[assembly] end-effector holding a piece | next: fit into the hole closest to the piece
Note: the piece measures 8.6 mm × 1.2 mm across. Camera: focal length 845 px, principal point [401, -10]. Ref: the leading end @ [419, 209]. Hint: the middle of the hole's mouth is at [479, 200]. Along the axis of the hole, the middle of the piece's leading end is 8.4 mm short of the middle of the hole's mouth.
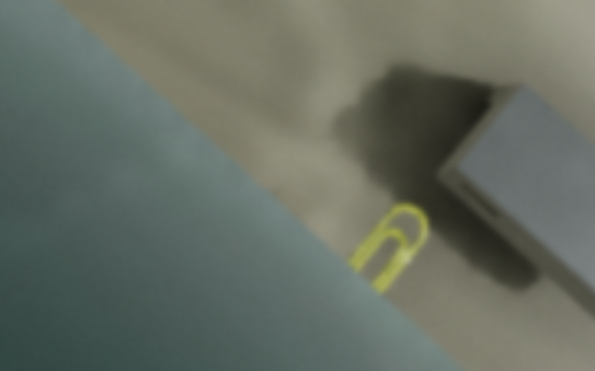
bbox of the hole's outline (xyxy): [461, 183, 498, 217]
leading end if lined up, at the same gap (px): [452, 235]
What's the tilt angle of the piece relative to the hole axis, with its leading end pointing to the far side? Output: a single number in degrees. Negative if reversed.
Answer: -6
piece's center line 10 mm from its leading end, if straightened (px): [385, 251]
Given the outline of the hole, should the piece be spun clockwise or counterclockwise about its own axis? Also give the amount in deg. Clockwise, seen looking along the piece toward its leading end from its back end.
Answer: Unclear from this view: somewhere between 25 deg clockwise and 9 deg counterclockwise. I'd look again from closer, or from another side.
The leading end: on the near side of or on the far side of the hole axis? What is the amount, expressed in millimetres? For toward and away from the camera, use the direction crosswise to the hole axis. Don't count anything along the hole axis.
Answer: Can't tell exactly from this view: somewhere between 0.0 mm and 12.0 mm to the far side. A closer look or another angle would help.
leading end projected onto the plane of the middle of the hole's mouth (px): [447, 175]
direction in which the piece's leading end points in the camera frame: [0.65, -0.72, 0.23]
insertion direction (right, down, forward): [0.64, -0.69, 0.34]
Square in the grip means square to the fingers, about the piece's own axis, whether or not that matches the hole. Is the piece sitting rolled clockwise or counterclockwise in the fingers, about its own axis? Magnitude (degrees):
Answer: Hard to tell from this view: probably between 12 deg clockwise and 21 deg counterclockwise. A closer look or another angle would help.
